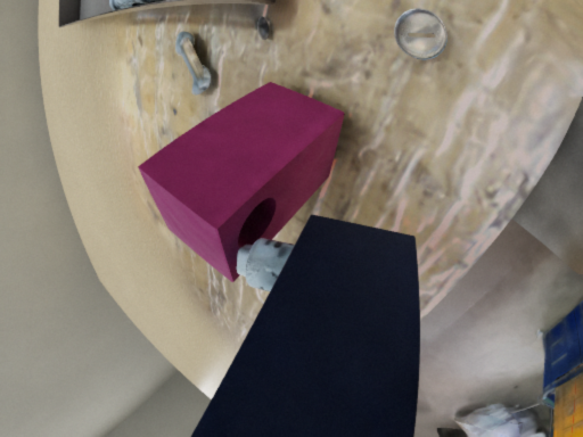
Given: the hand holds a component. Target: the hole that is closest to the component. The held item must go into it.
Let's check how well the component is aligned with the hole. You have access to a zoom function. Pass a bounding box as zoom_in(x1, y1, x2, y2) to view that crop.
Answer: zoom_in(150, 150, 330, 330)
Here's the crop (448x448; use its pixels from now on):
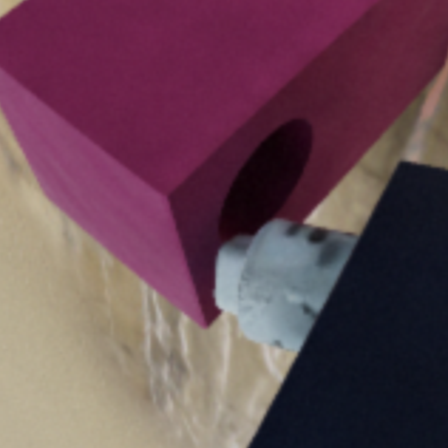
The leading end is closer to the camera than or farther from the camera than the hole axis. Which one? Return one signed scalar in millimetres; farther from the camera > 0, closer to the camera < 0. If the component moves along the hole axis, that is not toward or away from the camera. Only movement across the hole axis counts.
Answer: -2
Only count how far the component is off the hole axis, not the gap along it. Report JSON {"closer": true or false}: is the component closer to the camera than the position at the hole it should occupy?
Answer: {"closer": true}
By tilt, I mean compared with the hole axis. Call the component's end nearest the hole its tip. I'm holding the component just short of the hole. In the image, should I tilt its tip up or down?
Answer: Up
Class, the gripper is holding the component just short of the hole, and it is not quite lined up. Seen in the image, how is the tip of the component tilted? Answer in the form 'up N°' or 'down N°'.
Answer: down 21°
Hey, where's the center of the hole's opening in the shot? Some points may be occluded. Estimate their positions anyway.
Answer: (268, 183)
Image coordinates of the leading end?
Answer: (226, 269)
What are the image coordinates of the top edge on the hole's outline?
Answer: (310, 123)
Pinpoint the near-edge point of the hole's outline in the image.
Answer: (246, 161)
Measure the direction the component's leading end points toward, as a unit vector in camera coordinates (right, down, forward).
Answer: [-0.96, -0.18, 0.23]
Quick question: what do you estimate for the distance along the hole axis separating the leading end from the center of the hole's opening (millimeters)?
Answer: 3 mm
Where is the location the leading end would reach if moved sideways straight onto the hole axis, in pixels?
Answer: (285, 194)
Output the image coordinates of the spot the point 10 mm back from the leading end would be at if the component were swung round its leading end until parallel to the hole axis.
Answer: (295, 320)
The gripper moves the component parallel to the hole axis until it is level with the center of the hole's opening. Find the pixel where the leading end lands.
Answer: (209, 257)
